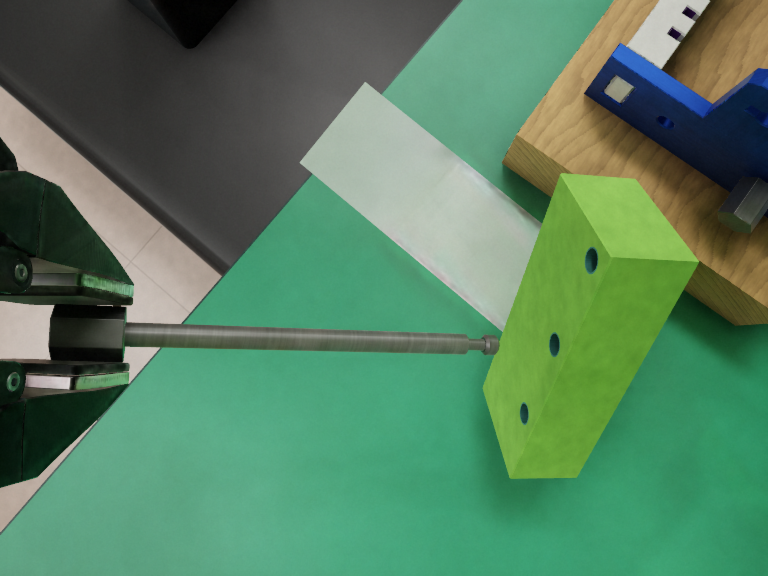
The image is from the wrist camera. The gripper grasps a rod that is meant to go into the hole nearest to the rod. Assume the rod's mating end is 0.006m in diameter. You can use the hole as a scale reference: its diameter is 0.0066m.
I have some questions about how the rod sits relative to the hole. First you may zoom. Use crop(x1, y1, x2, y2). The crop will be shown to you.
crop(360, 240, 590, 470)
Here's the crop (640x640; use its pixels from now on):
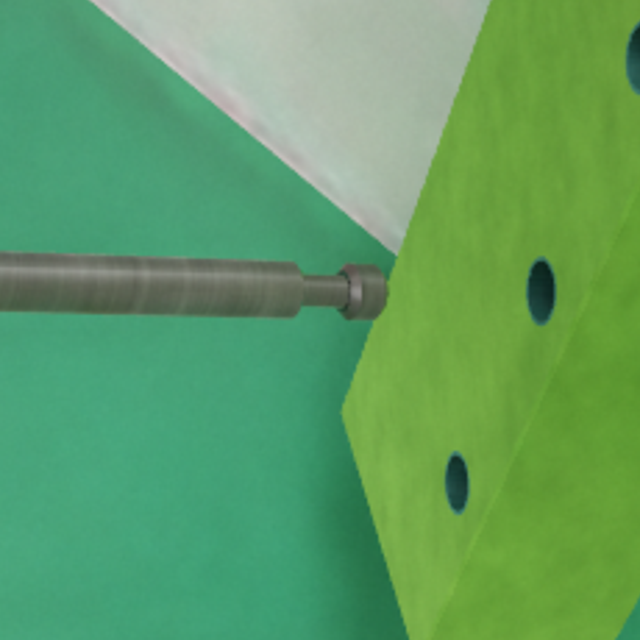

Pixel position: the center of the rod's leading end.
(378, 292)

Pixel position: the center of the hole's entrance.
(541, 291)

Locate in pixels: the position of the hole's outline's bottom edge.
(540, 322)

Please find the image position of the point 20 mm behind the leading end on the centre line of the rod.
(202, 287)

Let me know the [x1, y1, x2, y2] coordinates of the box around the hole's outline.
[527, 260, 554, 322]

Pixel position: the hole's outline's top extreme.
(541, 260)

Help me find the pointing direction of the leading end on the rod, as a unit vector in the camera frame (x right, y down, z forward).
[0.95, 0.05, 0.32]

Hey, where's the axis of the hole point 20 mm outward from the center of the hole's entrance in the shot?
(364, 286)

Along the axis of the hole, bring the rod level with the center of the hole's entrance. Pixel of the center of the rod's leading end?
(547, 296)

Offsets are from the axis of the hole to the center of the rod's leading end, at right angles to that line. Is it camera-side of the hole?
Yes.

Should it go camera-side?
No.

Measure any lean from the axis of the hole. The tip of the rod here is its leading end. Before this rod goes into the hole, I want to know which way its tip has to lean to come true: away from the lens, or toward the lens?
Toward the lens

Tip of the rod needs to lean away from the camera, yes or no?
No

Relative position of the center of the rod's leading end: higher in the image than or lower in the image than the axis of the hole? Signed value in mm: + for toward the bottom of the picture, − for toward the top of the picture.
0.6

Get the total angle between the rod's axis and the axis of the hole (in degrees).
7.8 deg
